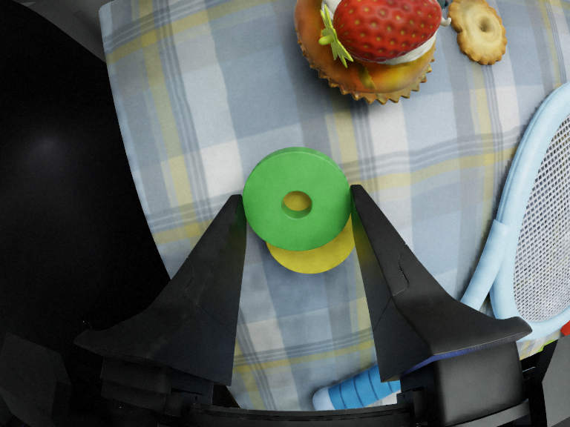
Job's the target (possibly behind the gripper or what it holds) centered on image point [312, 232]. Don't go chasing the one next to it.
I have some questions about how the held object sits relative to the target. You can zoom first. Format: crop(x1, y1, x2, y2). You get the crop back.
crop(130, 0, 460, 330)
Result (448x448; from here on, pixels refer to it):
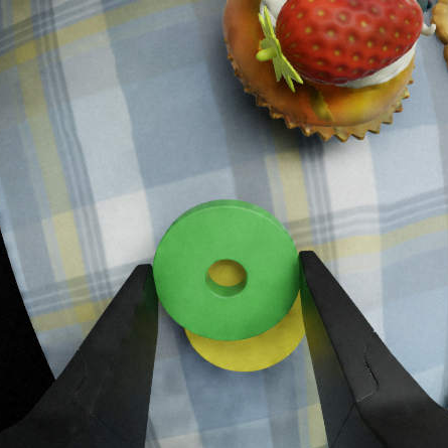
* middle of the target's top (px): (247, 315)
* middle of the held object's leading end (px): (227, 268)
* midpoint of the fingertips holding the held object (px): (220, 269)
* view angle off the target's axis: 22°
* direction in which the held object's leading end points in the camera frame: [0.08, -0.45, 0.89]
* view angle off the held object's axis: 23°
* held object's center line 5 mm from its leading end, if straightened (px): (228, 272)
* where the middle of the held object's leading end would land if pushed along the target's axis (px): (226, 264)
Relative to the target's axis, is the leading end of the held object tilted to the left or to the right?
right
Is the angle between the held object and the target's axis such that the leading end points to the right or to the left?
right
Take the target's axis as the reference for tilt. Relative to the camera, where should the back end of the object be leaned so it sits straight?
Toward the camera
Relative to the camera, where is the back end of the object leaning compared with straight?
Away from the camera
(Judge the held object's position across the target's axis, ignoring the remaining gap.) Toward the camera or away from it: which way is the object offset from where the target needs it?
Toward
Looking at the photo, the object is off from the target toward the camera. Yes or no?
Yes
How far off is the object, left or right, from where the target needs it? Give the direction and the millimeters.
2.2 mm left
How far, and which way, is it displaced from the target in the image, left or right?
2.2 mm left
